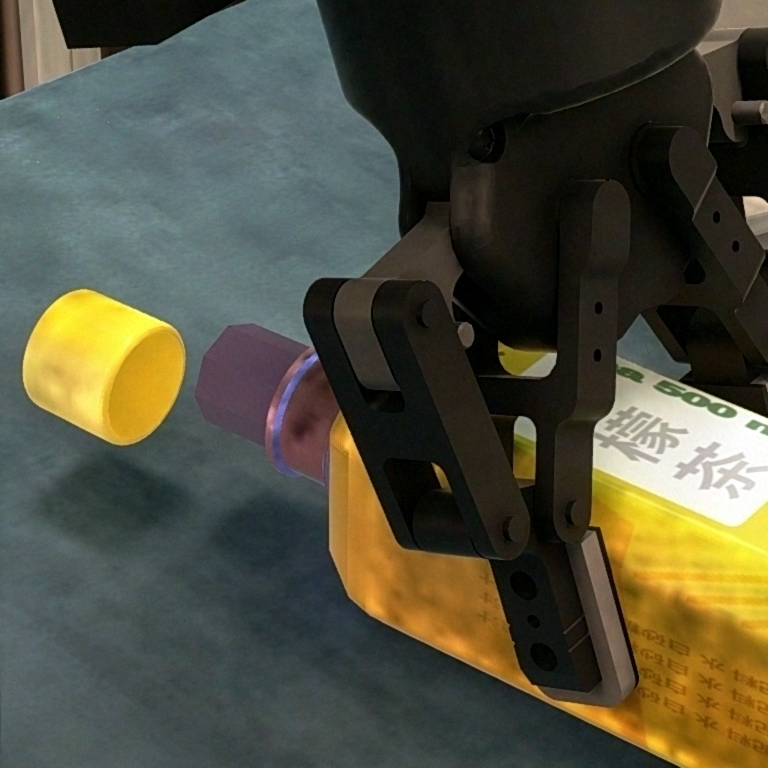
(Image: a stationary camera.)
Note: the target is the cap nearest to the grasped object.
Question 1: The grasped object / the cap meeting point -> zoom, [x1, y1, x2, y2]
[80, 170, 430, 520]
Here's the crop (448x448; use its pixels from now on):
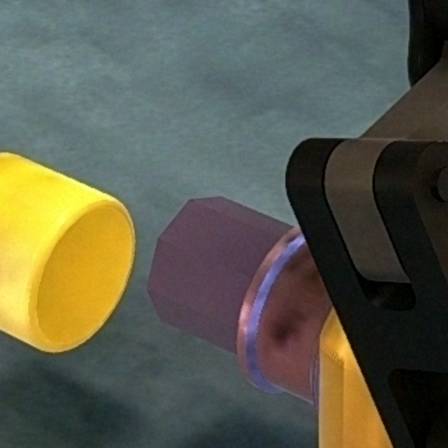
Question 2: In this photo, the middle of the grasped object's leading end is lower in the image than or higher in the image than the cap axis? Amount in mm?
Higher, 10.8 mm
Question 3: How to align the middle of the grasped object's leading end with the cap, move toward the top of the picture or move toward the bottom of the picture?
Down
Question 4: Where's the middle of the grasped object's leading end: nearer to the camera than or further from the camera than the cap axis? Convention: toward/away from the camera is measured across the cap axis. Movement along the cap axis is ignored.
Further
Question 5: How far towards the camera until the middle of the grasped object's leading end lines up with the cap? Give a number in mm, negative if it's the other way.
9.8
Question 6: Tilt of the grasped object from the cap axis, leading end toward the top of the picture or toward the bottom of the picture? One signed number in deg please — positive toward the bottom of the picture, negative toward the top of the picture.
0.7
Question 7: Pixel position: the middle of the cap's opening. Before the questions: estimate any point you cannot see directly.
(84, 276)
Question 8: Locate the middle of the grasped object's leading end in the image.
(190, 257)
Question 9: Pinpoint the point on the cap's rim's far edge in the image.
(120, 292)
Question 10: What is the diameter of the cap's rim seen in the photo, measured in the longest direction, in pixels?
146 px
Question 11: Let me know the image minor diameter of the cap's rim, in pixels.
79 px
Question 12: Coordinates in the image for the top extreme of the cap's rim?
(116, 209)
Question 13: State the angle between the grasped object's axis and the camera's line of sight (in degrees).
57.6°
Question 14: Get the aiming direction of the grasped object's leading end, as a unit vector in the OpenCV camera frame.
[-0.80, -0.35, 0.49]
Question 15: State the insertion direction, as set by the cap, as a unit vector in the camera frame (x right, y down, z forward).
[-0.80, -0.36, 0.48]
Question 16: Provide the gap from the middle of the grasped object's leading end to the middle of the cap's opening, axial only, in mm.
11.9 mm
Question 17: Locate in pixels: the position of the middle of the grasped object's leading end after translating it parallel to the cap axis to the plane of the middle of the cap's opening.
(138, 233)
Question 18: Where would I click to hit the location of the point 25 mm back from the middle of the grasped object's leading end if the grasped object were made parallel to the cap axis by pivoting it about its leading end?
(301, 309)
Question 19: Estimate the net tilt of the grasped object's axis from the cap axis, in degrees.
1.1°
